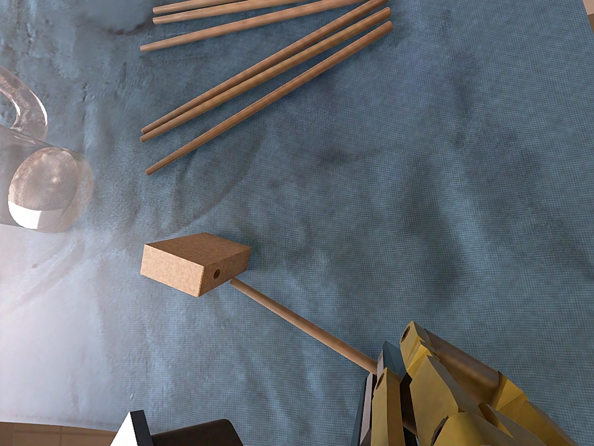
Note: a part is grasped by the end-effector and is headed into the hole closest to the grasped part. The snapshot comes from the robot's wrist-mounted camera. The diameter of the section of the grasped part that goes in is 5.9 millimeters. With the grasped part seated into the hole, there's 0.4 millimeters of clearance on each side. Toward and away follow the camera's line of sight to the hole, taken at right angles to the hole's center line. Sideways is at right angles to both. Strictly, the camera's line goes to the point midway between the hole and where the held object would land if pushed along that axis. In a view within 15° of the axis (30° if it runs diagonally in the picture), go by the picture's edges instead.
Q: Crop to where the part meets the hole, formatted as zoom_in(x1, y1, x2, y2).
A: zoom_in(200, 220, 300, 320)
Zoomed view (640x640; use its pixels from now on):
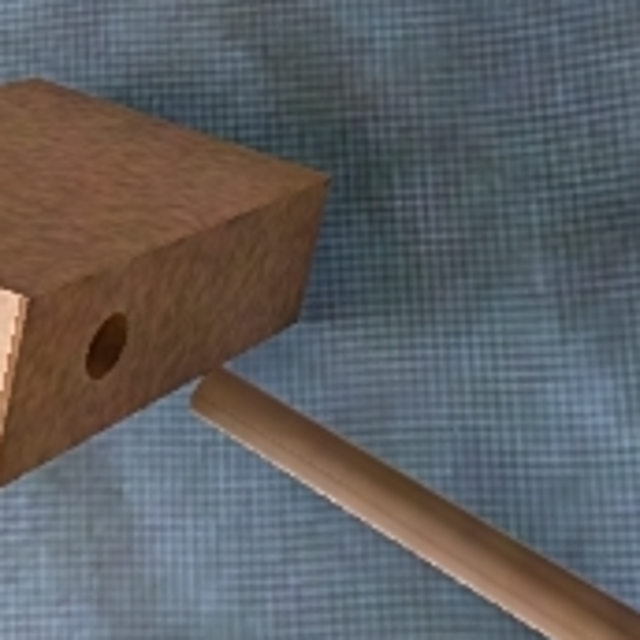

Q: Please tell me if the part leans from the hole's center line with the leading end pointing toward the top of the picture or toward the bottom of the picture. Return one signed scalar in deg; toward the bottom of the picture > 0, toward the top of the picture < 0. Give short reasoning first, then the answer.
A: Leading end at (202, 385)
30 mm back along its center line: (463, 545)
If it were straight, that would be at (480, 491)
The difference has a component of 57.1 px toward the bottom of the picture
At about 11.06 px/mm, that's 57.1 / 11.06 = 5.2 mm
Its rear end leans asin(5.2 / 30) = 10° that way, so its leading end points toward the top of the picture
Answer: -10

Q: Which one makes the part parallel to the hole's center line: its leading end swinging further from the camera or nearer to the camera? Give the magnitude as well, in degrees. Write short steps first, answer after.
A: If it were straight, the part would be seen about 66° from end-on
It's seen about 76° from end-on
Its rear end leans 76 - 66 = 10° further from the camera, so its leading end points nearer to the camera
Answer: 10° further

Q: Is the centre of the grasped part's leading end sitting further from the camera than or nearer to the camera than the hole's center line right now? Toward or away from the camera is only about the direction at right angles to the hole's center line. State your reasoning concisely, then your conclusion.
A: Leading end at (202, 385), hole at (107, 346)
Gap along the axis ≈ 6.7 mm
Pushed straight in, it lands at (143, 363)
Its miss has a component of 40.3 px further from the camera
Scale that way ≈ 4.65 px/mm
Offset = 40.3 / 4.65 = 8.7 mm
Answer: Further
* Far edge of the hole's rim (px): (122, 351)
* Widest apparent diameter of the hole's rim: 73 px
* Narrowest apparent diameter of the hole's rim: 32 px
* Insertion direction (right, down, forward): [-0.93, -0.27, 0.25]
